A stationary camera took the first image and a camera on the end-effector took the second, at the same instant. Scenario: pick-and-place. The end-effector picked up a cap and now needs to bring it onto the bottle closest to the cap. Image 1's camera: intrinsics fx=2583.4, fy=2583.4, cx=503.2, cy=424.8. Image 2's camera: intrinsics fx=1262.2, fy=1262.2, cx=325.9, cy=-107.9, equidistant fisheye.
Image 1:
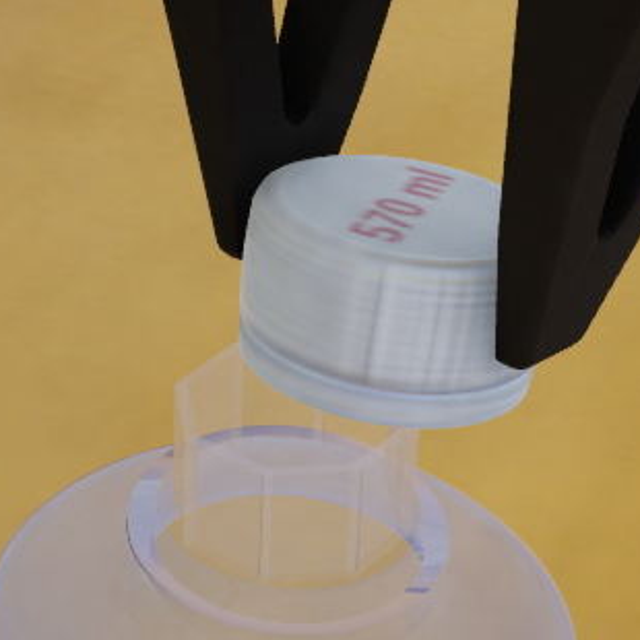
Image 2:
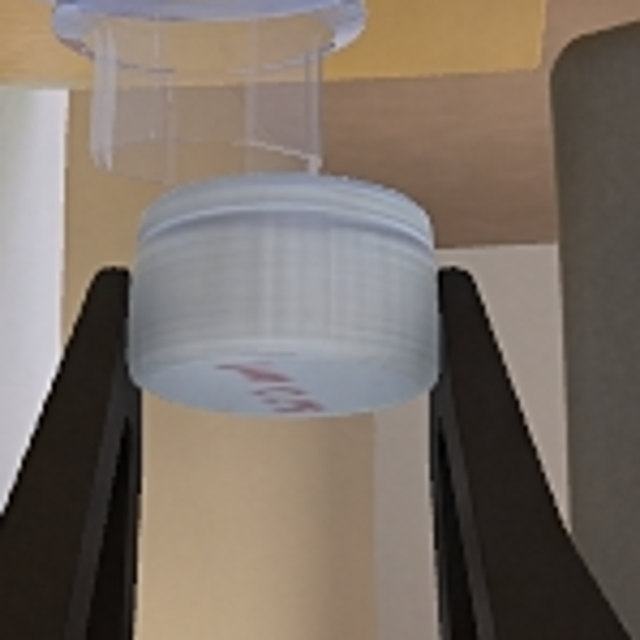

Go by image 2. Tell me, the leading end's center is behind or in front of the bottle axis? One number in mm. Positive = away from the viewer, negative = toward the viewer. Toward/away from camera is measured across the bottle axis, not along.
-4
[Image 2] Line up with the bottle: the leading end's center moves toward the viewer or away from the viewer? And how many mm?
4 mm away
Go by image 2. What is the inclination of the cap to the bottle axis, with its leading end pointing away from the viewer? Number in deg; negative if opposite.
11
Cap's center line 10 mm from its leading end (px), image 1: (397, 279)
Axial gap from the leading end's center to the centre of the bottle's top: 7 mm
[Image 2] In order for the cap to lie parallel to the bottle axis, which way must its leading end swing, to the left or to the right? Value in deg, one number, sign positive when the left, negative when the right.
1
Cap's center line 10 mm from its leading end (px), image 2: (284, 313)
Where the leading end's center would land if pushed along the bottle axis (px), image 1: (379, 419)
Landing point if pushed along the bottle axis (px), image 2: (285, 161)
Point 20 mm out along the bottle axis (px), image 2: (203, 340)
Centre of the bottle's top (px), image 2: (206, 166)
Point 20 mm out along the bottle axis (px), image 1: (302, 250)
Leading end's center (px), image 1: (383, 363)
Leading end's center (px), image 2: (285, 226)
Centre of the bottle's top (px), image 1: (296, 403)
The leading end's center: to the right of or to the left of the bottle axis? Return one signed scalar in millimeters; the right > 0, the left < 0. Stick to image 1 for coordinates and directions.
9
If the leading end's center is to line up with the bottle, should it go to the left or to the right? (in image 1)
Left
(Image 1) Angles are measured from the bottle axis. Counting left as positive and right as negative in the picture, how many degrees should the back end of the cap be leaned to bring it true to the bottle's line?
6°
